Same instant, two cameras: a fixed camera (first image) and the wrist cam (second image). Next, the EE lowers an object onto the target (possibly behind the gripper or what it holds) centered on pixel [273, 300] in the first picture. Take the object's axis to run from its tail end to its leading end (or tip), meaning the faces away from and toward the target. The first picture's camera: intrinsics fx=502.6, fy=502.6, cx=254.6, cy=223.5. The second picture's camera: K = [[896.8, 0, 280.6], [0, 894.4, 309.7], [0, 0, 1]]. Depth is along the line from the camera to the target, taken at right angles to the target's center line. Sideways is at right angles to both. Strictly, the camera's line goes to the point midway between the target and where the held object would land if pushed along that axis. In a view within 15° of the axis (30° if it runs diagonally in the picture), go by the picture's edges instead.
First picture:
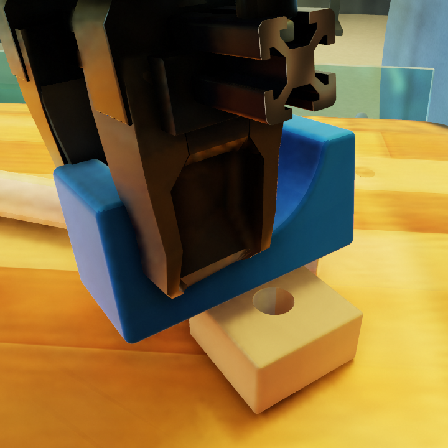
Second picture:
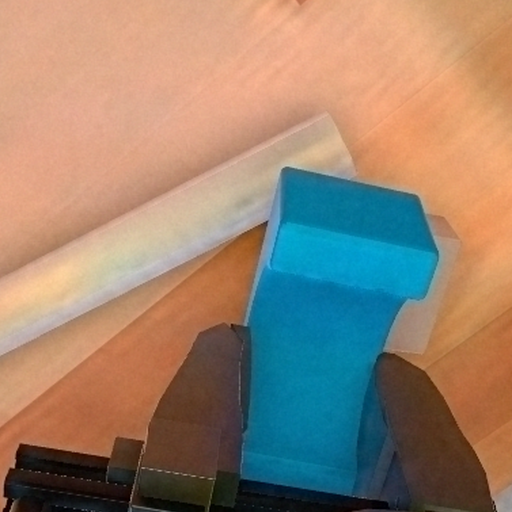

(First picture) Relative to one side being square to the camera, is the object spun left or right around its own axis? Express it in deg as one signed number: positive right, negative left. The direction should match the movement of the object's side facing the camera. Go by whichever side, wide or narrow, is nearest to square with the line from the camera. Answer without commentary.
+28
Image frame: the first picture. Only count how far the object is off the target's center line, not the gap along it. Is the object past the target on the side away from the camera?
Yes
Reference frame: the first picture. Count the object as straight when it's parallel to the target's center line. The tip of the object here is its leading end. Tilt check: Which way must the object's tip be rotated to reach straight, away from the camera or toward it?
The tip must be rotated 5° away from the camera.
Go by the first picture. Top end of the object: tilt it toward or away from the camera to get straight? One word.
toward
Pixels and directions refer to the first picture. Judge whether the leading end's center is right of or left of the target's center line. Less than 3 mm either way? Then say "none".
Left
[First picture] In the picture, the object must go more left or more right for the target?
More right
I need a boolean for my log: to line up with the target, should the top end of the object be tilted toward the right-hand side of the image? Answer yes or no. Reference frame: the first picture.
yes
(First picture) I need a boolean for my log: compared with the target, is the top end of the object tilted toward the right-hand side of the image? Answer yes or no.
no
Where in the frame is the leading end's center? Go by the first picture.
[222, 263]
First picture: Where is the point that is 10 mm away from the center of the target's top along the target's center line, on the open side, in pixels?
[275, 265]
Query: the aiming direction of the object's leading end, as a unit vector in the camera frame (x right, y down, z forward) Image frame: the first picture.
[0.07, 0.89, 0.46]
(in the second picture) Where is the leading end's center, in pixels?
[316, 306]
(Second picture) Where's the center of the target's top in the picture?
[382, 290]
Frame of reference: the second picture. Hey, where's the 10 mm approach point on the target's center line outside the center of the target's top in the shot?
[392, 312]
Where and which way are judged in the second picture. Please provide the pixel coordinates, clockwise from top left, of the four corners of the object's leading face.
[281, 162], [420, 193], [345, 428], [224, 405]
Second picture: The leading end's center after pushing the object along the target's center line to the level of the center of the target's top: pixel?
[313, 299]
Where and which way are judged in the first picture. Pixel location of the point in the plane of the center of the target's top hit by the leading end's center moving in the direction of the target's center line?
[222, 274]
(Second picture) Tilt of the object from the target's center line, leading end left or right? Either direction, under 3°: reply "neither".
Right
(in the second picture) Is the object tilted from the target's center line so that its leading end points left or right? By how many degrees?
Right, 7°
